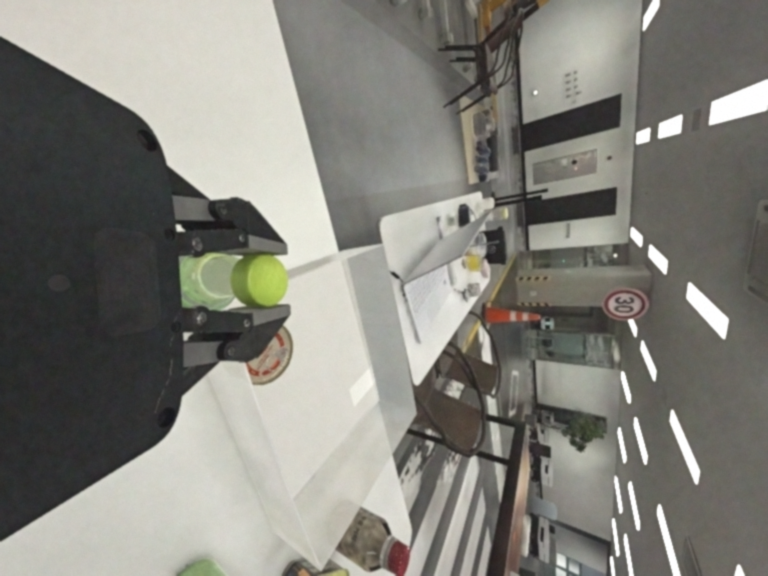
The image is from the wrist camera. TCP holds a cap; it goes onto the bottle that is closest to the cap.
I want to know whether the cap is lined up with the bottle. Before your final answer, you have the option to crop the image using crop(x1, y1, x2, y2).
crop(170, 200, 290, 320)
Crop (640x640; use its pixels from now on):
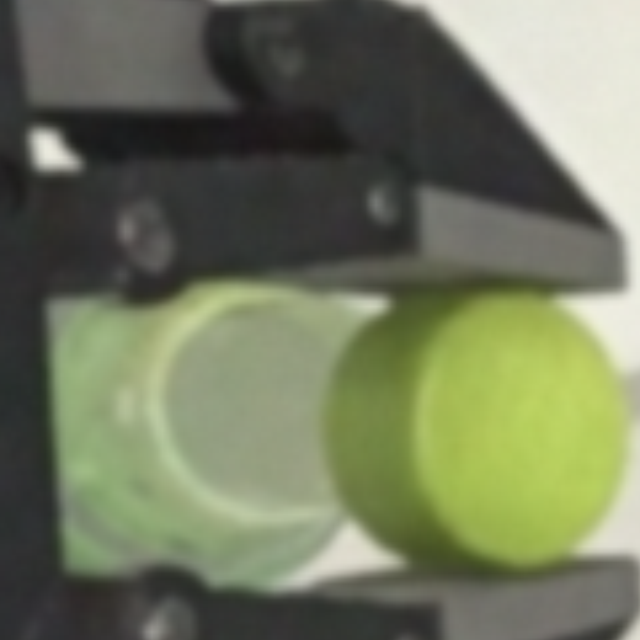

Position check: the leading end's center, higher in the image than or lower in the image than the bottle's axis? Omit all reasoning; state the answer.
Lower

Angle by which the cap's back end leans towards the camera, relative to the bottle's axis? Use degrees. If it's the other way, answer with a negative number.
-10

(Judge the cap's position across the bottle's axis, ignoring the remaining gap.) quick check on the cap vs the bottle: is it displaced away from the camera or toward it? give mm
toward the camera, 2.1 mm

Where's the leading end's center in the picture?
(449, 432)

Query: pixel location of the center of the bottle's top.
(324, 402)

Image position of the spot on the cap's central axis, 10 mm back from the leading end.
(518, 429)

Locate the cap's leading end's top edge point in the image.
(437, 292)

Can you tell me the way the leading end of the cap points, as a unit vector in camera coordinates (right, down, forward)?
[-0.91, 0.02, 0.40]

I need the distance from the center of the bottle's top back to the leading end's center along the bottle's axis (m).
0.0293

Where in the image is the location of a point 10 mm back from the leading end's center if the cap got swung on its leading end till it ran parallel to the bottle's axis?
(504, 429)

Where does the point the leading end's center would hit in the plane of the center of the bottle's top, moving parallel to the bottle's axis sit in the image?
(310, 438)
